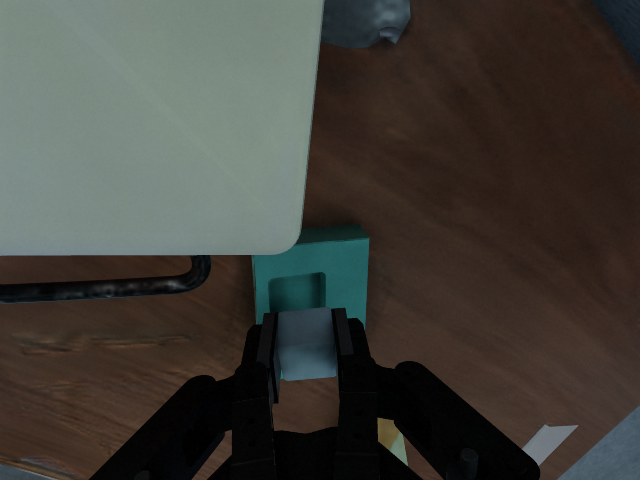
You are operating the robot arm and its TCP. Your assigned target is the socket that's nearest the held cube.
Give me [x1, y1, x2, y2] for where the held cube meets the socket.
[180, 230, 360, 410]
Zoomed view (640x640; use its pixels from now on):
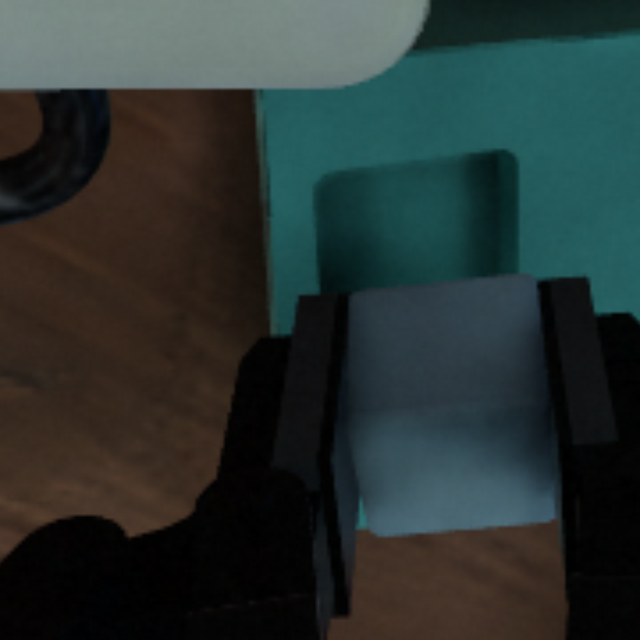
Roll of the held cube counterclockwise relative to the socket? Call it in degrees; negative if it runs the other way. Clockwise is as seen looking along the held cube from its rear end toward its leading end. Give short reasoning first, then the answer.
Across its leading end, its midline runs from (354,346) to (541,332)
Matched to the socket, that would run from (353,340) to (541,338)
So it's rolled about 5° counterclockwise
=> 5
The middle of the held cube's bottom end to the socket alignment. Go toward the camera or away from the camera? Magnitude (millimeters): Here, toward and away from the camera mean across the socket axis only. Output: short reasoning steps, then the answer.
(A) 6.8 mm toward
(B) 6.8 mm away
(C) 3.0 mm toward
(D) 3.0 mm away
Leading end at (447,339), socket at (418,251)
Gap along the axis ≈ 26.9 mm
Pushed straight in, it lands at (414,234)
Its miss has a component of 17.2 px toward the camera
Scale that way ≈ 5.73 px/mm
Offset = 17.2 / 5.73 = 3.0 mm
=> D
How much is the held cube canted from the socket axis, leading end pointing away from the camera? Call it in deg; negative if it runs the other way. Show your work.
If it were straight, the held cube would be seen about 36° from end-on
It's seen about 50° from end-on
Its rear end leans 50 - 36 = 14° away from the camera, so its leading end points toward the camera
=> -14
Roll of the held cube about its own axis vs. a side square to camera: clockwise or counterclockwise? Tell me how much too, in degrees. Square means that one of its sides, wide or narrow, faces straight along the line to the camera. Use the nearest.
counterclockwise, 4°
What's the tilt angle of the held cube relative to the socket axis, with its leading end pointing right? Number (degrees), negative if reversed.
12
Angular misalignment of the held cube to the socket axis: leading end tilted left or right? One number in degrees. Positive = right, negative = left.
12
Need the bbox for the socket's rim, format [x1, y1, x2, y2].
[312, 148, 518, 351]
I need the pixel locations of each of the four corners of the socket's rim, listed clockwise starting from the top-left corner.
(312,169), (518,148), (517,327), (321,351)
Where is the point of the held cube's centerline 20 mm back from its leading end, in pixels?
(451,466)
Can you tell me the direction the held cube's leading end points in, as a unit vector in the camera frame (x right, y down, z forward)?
[-0.05, -0.64, 0.76]
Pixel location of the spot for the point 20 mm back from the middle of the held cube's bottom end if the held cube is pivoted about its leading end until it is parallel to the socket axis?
(477,432)
